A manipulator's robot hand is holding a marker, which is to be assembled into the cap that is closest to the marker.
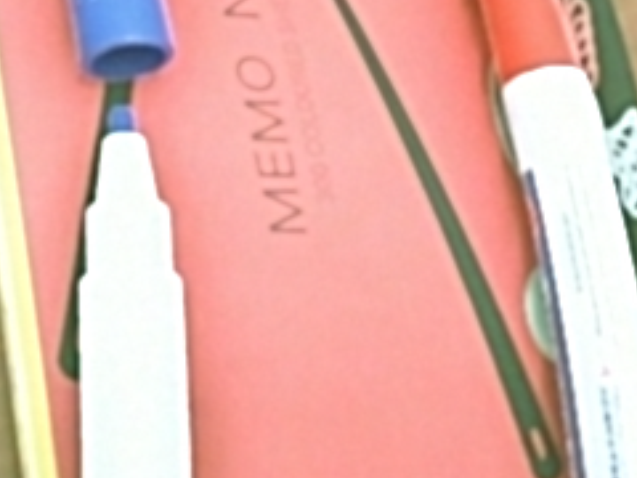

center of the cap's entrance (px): (128, 61)
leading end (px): (121, 109)
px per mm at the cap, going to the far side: 2.6
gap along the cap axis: 7.4 mm
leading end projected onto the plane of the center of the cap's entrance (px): (114, 67)
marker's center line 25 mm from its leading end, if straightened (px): (148, 261)
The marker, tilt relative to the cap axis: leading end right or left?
right
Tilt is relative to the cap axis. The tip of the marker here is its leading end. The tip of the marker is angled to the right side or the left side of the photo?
It is angled to the right side.
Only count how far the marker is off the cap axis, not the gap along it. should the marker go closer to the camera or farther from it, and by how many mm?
closer to the camera, 1.7 mm
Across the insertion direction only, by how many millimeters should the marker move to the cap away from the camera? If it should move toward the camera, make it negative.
-1.7 mm
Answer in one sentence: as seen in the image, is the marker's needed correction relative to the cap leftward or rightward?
Its needed correction is rightward.
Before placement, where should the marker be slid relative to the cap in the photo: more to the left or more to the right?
It should be slid more to the right.
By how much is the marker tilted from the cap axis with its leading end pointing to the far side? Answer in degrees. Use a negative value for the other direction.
+7
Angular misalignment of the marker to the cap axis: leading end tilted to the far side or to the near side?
far side
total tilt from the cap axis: 10°
